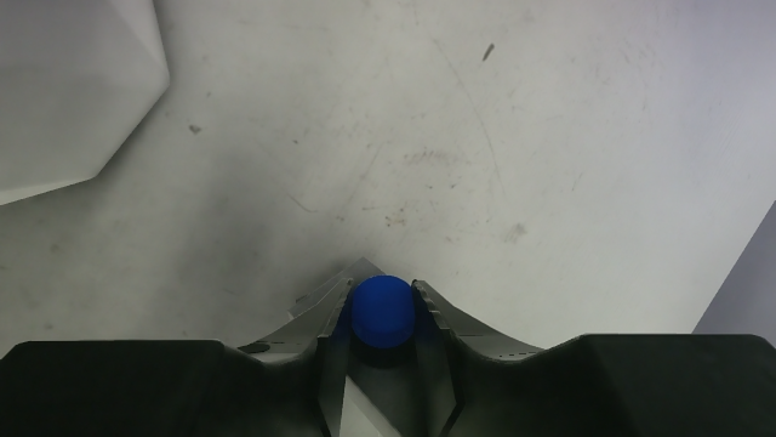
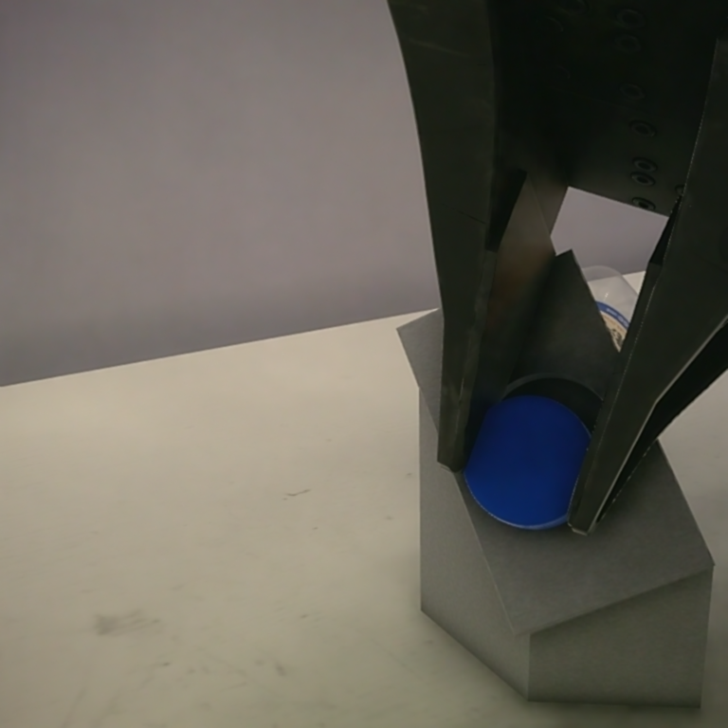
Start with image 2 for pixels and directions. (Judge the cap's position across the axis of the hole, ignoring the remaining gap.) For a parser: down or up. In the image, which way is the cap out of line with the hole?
down
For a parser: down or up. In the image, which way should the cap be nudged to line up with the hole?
up
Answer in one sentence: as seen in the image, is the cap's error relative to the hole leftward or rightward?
Its error is leftward.
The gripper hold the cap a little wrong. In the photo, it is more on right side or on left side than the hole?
Left side
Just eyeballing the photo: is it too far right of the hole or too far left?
It's too far left.
